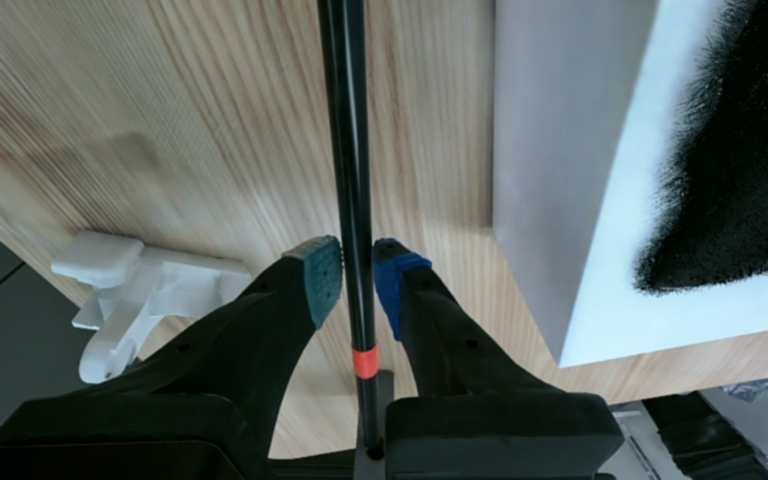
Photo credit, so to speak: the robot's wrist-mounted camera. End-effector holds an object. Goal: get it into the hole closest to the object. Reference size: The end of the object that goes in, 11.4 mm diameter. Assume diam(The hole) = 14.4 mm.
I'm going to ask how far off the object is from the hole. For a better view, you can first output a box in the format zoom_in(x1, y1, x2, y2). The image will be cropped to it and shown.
zoom_in(330, 380, 430, 480)
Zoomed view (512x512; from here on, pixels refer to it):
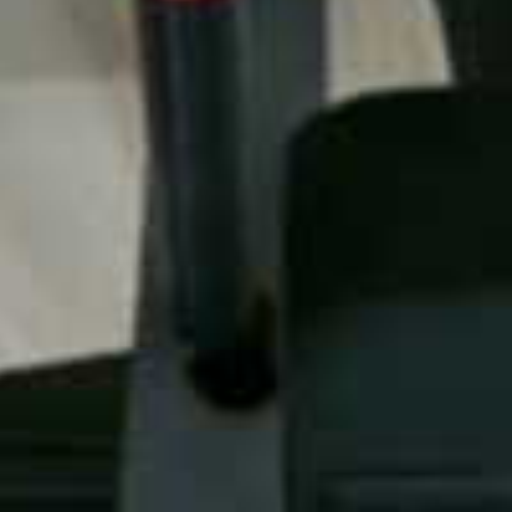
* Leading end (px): [208, 305]
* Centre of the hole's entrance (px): [239, 346]
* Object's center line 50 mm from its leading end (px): [194, 94]
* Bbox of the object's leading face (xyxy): [163, 258, 252, 354]
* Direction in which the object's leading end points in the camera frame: [0.01, 0.82, 0.57]
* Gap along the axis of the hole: 0.24 cm
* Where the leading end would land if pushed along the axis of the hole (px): [207, 313]
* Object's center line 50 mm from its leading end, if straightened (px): [231, 112]
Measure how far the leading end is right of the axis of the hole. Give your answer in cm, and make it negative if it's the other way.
-0.45
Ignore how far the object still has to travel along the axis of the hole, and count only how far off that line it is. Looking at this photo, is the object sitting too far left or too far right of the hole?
It's sitting too far left.
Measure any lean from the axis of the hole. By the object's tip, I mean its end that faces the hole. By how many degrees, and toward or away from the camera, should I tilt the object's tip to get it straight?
2 degrees, away from the camera.
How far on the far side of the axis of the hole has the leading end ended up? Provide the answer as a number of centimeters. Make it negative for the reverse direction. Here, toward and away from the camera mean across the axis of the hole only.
0.32
